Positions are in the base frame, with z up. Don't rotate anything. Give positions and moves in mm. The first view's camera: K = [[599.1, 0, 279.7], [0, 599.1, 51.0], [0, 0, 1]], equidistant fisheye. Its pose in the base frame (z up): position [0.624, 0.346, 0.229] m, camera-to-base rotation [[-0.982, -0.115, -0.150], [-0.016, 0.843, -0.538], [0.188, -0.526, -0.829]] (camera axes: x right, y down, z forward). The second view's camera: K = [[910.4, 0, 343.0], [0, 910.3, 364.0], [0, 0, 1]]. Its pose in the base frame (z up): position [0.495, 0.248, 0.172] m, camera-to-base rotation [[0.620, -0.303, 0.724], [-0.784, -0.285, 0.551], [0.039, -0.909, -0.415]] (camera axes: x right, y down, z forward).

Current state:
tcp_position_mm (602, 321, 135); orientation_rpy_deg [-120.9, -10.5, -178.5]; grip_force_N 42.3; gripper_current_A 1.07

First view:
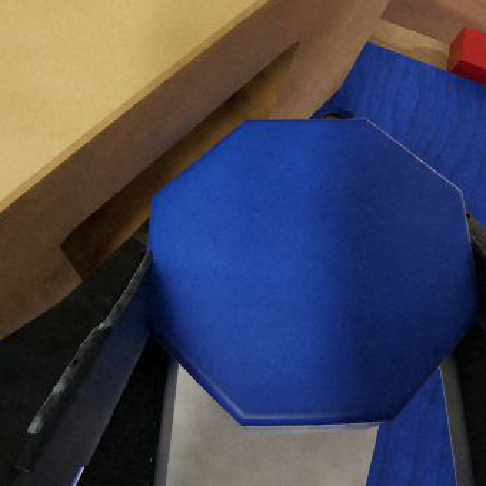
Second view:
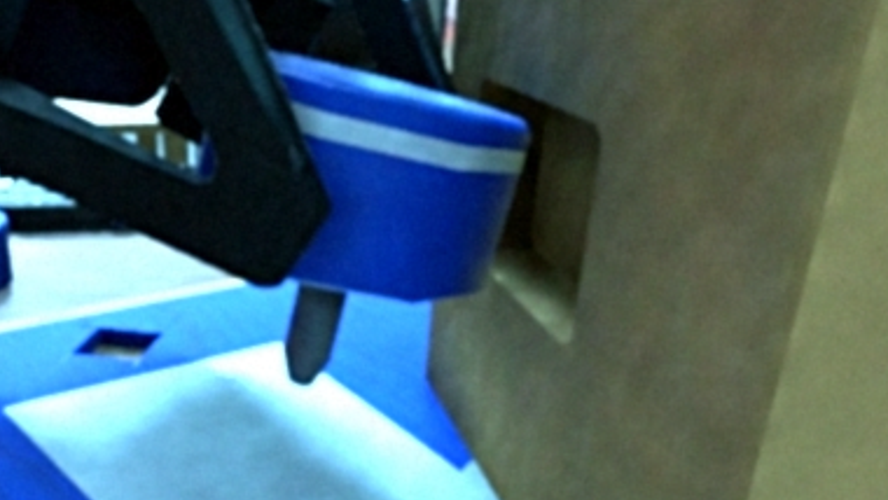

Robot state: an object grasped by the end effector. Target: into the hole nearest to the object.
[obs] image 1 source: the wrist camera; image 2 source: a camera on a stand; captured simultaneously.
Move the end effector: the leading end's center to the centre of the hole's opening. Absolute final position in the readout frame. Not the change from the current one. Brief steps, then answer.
Now at (602, 321, 135)
Move by (4, -3, 0)
x: 602 + 4 = 606
y: 321 - 3 = 318
z: 135 + 0 = 135
Answer: (606, 318, 135)
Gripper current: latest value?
1.07 A
